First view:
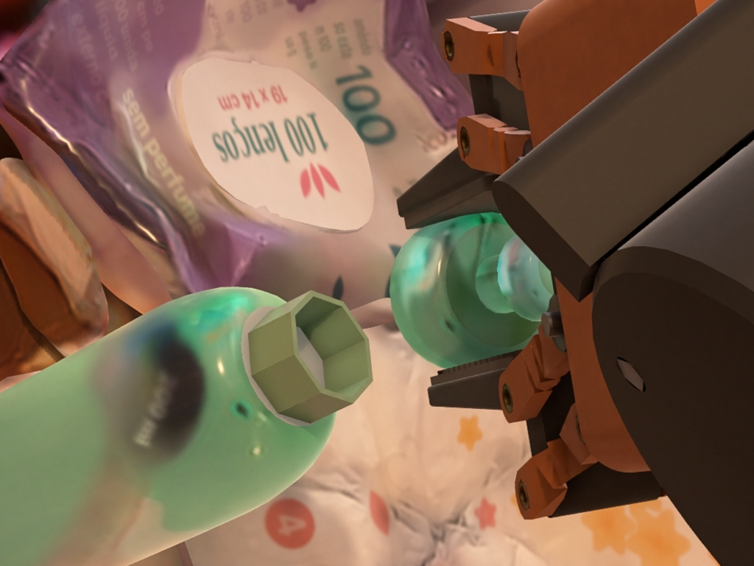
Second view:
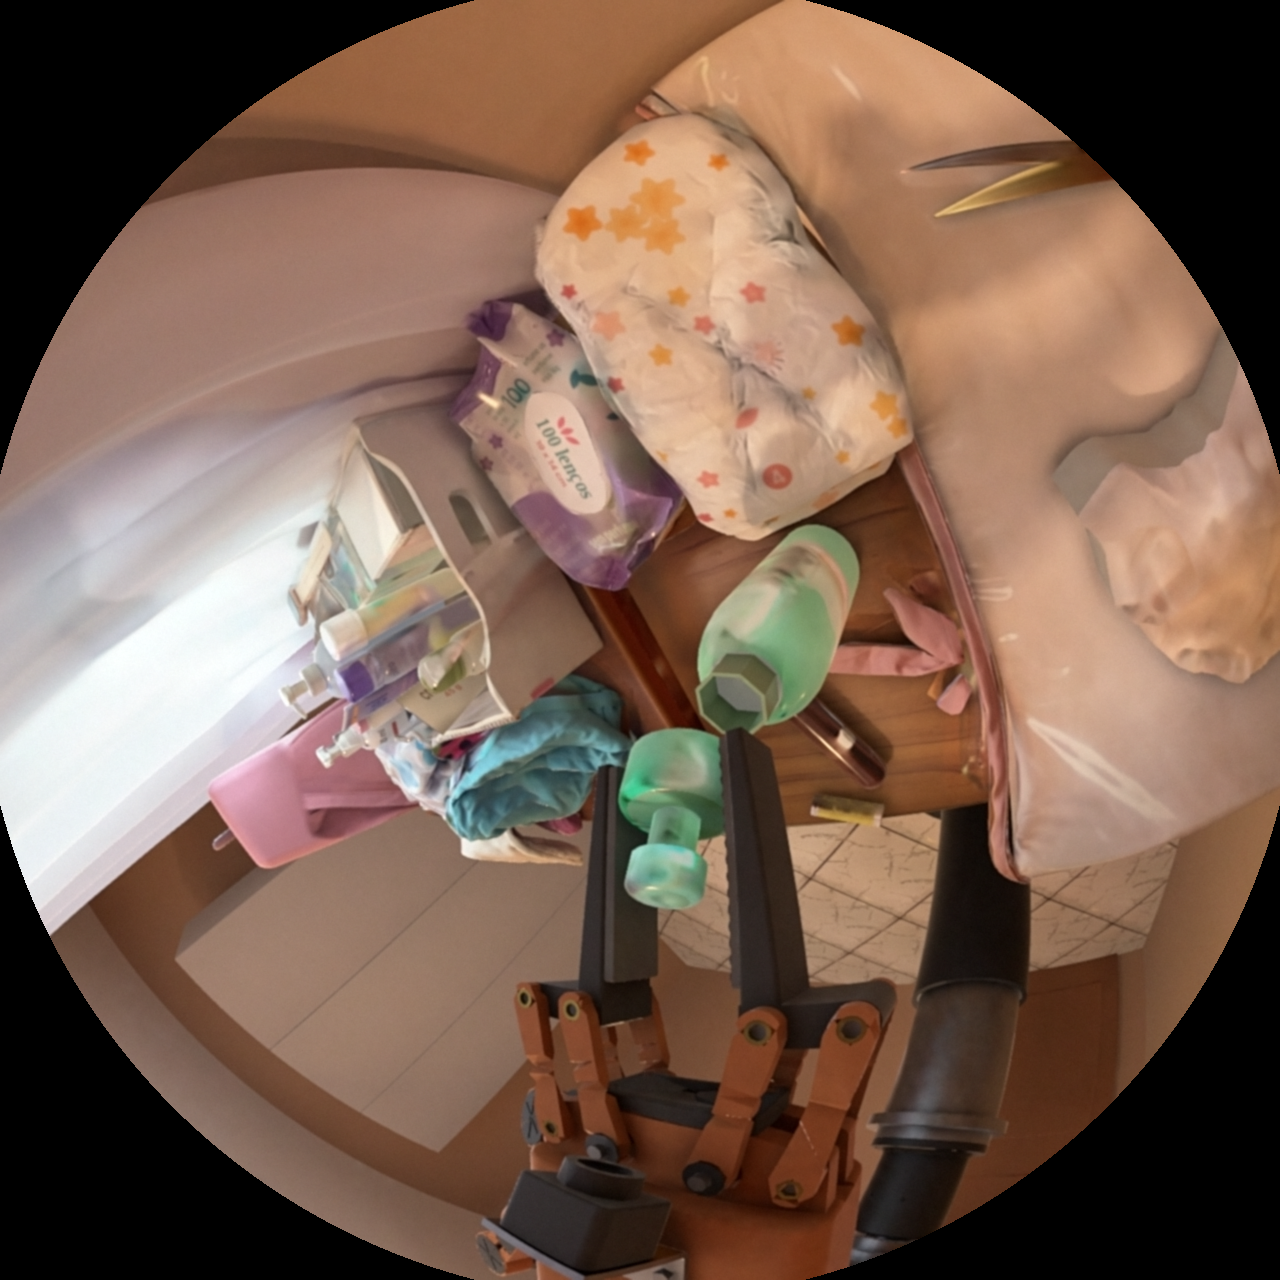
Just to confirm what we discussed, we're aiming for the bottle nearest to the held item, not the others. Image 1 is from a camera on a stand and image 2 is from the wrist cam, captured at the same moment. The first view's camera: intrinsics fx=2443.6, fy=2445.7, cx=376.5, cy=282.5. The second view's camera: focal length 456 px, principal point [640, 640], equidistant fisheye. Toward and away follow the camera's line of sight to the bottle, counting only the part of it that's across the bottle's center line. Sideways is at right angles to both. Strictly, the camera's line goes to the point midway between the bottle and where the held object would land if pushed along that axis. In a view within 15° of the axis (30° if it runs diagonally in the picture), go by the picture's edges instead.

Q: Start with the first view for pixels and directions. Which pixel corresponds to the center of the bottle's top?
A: [332, 346]
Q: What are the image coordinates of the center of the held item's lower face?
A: [450, 296]
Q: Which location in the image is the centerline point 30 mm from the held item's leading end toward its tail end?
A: [530, 277]
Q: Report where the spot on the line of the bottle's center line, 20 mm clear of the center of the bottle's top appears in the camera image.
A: [394, 315]
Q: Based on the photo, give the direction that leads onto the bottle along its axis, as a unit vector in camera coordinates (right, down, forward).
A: [-0.72, 0.36, 0.59]
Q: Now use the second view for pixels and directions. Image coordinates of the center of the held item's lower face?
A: [686, 764]
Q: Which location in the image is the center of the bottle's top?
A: [730, 705]
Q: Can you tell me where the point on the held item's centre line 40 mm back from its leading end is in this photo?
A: [663, 891]
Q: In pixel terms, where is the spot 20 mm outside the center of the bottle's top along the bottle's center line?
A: [707, 739]
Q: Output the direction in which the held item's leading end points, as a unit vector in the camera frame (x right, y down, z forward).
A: [0.20, -0.62, 0.76]
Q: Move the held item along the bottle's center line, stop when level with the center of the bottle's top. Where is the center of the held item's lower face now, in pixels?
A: [731, 700]
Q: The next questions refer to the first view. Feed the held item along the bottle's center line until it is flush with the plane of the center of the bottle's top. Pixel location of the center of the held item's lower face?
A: [339, 350]
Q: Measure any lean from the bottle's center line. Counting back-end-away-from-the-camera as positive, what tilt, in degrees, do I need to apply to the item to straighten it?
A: 20.3 degrees
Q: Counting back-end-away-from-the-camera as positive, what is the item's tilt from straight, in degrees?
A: -20.3 degrees
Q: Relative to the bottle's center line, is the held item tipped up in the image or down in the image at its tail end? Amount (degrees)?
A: Down, 7.0 deg
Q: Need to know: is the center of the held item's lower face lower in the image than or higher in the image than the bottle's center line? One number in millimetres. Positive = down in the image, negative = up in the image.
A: 2
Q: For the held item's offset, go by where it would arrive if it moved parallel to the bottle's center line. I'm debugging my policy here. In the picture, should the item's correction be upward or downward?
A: Upward
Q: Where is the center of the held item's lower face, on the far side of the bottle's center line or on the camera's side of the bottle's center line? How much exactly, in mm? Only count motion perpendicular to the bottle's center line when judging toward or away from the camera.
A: Far side, 1 mm
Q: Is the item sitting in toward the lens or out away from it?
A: out
